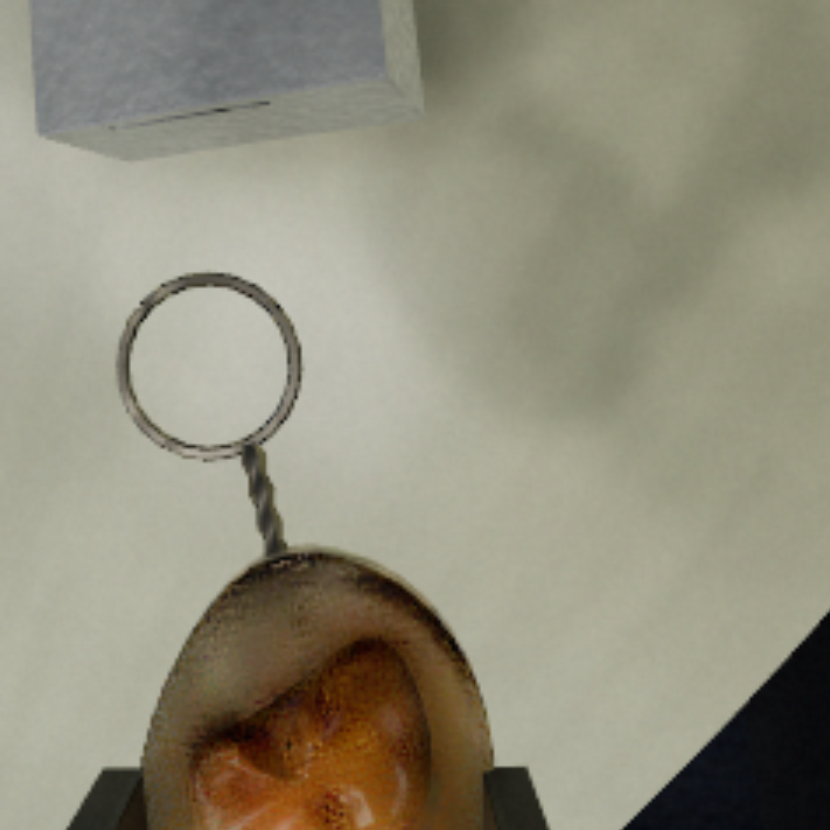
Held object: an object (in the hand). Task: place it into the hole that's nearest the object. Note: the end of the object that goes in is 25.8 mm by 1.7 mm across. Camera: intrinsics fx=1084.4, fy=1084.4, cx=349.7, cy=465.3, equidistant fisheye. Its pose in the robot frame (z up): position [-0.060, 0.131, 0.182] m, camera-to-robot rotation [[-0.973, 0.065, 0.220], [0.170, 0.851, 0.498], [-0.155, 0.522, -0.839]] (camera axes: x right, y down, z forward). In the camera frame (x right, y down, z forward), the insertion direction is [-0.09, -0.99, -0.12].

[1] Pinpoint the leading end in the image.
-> (199, 272)
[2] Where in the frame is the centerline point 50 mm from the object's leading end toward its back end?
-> (234, 629)
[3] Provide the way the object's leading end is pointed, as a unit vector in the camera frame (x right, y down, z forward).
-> [-0.08, -0.99, -0.13]
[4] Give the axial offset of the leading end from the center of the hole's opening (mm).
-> 25.1 mm
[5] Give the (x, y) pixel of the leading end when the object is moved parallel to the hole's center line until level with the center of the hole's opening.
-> (183, 94)
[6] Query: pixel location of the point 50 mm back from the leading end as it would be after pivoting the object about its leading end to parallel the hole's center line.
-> (238, 629)
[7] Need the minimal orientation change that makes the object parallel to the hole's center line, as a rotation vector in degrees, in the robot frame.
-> [0, 0, 1]
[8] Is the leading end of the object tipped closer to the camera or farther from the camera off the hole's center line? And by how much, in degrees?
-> Closer, 1°
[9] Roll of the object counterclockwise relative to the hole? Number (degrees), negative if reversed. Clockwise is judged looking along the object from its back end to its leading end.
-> -11
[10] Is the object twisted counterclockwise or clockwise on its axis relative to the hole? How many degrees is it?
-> Clockwise, 11°
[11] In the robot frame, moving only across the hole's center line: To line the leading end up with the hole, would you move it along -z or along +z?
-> -z
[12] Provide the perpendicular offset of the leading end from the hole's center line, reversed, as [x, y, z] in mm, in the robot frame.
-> [4.7, 5.6, -12.9]
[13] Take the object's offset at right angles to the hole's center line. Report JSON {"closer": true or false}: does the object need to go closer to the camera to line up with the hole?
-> {"closer": false}
